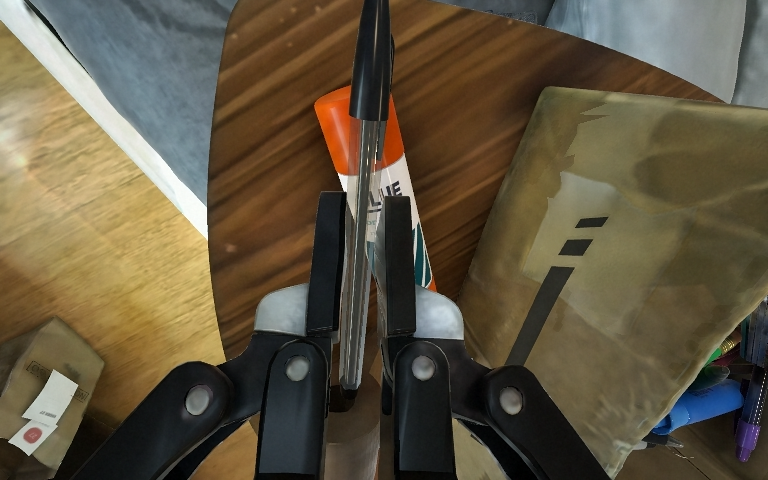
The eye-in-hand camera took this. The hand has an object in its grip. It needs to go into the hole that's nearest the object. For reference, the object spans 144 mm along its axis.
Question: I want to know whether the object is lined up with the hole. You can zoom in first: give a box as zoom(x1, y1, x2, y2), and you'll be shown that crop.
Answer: zoom(290, 300, 400, 410)
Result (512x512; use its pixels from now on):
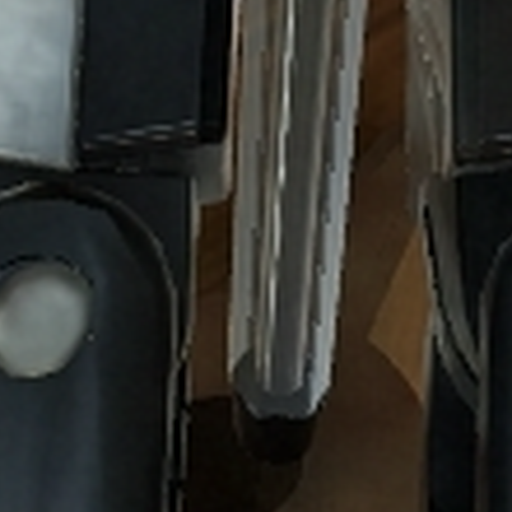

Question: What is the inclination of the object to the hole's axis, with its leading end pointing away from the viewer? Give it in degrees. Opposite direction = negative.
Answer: 7

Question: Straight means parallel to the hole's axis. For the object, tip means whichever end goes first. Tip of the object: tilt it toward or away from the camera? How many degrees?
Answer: Toward, 7°

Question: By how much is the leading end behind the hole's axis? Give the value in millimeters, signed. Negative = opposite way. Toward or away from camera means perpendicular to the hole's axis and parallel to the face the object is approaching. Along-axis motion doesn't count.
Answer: 1

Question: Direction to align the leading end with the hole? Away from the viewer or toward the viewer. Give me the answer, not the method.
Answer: Toward

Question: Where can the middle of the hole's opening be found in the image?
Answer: (222, 458)

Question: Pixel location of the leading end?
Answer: (274, 438)

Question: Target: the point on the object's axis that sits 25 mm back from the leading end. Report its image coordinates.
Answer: (288, 261)

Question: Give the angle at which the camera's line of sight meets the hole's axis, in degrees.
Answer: 39

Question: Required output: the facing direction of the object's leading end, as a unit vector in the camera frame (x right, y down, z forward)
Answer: [-0.10, 0.83, 0.55]

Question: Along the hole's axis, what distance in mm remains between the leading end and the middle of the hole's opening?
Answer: 1 mm

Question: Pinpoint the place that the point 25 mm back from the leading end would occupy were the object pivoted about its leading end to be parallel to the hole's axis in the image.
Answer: (288, 233)

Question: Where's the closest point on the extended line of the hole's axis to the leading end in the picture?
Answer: (222, 449)
